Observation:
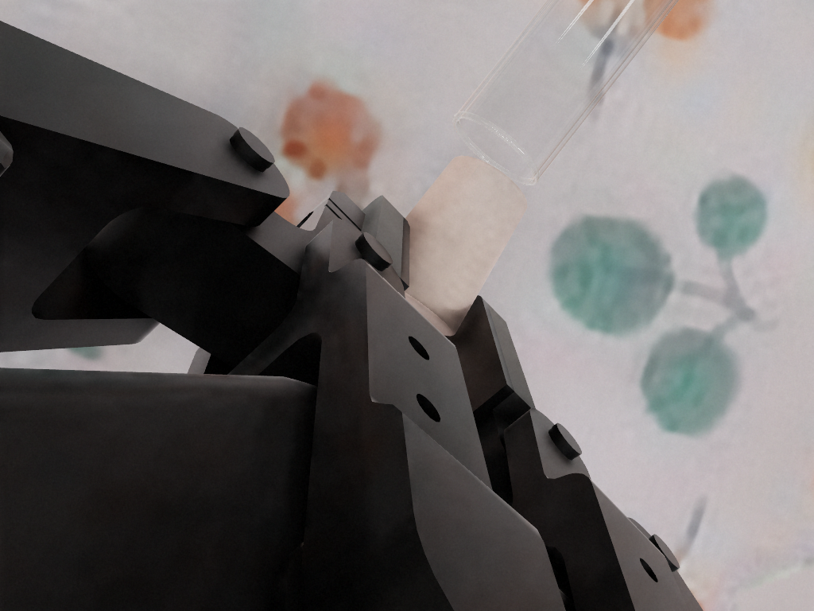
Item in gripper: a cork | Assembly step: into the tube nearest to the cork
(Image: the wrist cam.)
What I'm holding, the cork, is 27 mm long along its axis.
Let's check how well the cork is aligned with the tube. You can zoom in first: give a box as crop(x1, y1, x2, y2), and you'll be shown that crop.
crop(380, 70, 640, 330)
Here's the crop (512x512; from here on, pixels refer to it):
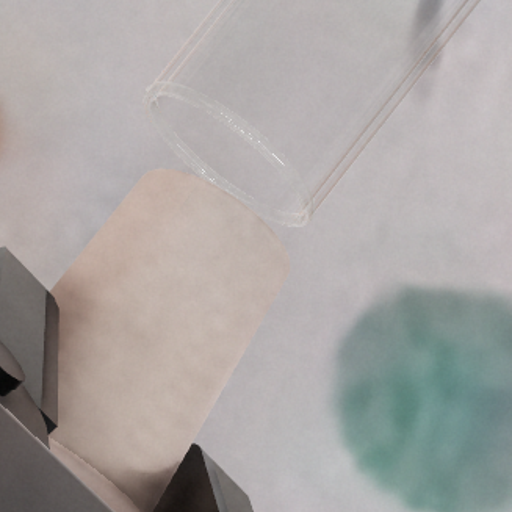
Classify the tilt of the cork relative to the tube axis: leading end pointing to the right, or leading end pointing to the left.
left
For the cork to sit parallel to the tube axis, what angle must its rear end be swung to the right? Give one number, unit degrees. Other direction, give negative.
-4
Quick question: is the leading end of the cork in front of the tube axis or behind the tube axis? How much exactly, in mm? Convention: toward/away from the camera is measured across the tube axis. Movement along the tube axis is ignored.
in front, 4.3 mm
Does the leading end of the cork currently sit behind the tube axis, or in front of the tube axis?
in front
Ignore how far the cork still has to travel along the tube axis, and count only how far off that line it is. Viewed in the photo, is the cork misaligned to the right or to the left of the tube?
Right
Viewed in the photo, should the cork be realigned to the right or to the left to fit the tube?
Left
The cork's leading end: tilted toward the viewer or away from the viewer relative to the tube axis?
away
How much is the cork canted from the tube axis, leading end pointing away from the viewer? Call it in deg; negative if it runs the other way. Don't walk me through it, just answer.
+6
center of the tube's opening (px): x=224, y=160
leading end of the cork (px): x=217, y=222
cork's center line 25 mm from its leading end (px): x=64, y=446
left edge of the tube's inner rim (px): x=151, y=103
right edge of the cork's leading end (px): x=290, y=273
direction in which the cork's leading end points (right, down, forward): [0.56, -0.81, 0.16]
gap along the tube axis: 6.1 mm
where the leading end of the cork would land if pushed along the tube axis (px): x=258, y=170
